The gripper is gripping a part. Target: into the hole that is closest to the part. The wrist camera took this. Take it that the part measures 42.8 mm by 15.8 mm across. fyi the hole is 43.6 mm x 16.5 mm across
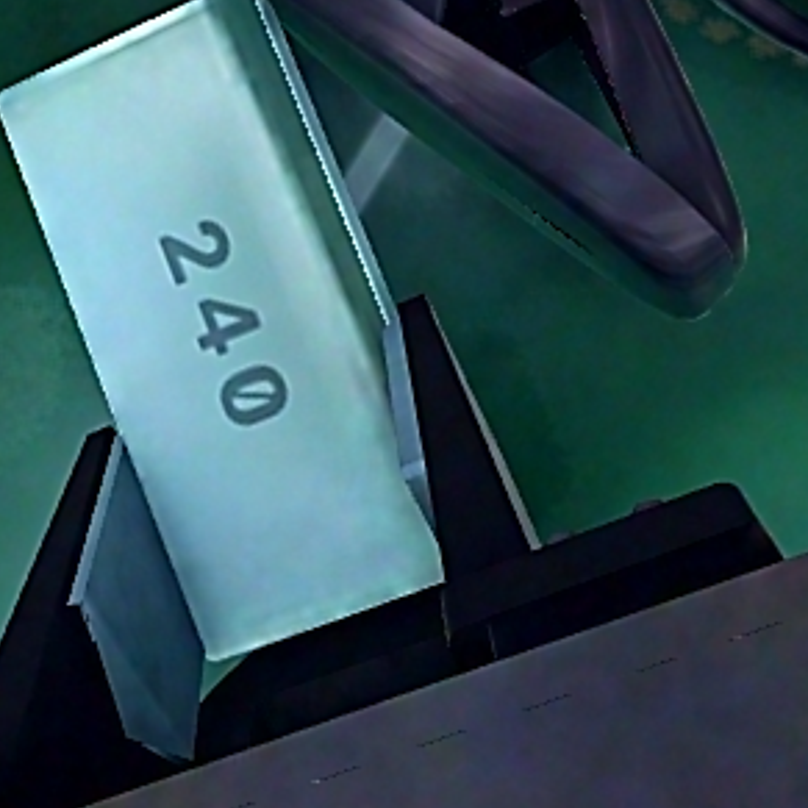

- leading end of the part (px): x=352, y=605
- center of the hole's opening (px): x=389, y=681
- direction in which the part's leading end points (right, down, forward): [0.37, 0.92, -0.10]
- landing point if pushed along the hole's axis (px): x=383, y=674
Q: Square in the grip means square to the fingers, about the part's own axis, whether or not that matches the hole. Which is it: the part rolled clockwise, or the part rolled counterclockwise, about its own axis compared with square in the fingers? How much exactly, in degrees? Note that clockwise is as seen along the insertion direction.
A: counterclockwise, 1°
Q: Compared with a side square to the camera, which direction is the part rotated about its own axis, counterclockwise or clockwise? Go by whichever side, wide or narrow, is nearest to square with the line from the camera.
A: clockwise
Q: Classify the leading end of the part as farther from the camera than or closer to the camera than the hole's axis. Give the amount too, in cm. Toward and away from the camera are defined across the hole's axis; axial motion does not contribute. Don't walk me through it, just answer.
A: farther, 0.27 cm
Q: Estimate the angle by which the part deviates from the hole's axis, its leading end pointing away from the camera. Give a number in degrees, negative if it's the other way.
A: -13
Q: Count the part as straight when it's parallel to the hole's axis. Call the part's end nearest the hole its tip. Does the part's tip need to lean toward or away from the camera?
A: It needs to lean away from the camera.
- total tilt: 13°
